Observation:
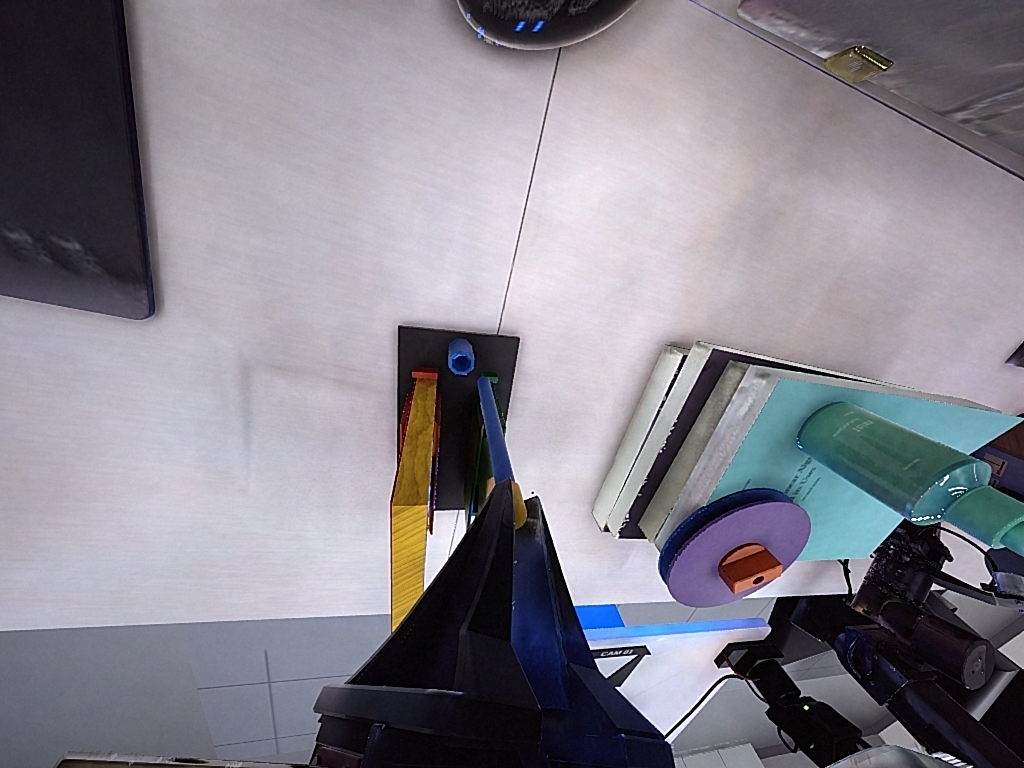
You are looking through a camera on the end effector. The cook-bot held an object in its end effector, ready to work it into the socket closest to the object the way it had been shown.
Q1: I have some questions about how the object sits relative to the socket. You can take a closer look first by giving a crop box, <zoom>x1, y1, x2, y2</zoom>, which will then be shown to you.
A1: <zoom>440, 330, 540, 430</zoom>
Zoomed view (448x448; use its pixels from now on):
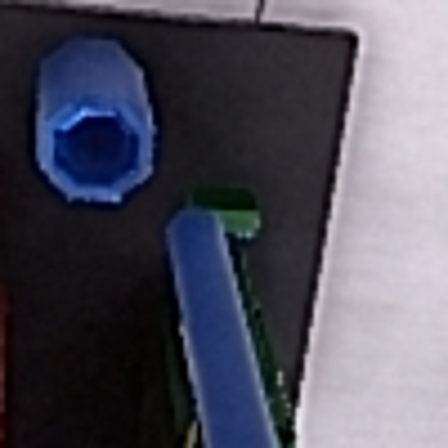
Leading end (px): (193, 225)
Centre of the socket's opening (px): (96, 149)
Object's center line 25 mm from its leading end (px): (208, 297)
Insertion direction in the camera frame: [-0.18, -0.43, 0.88]
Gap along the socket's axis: 1 mm
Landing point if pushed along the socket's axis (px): (192, 222)
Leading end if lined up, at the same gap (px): (97, 152)

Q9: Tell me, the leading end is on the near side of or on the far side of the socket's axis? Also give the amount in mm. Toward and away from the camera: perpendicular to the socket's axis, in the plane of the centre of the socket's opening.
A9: 16 mm to the far side

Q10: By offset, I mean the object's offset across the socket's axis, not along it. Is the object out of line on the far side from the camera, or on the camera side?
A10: On the far side from the camera, 16 mm.

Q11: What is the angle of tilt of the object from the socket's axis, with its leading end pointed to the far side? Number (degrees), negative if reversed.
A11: -1
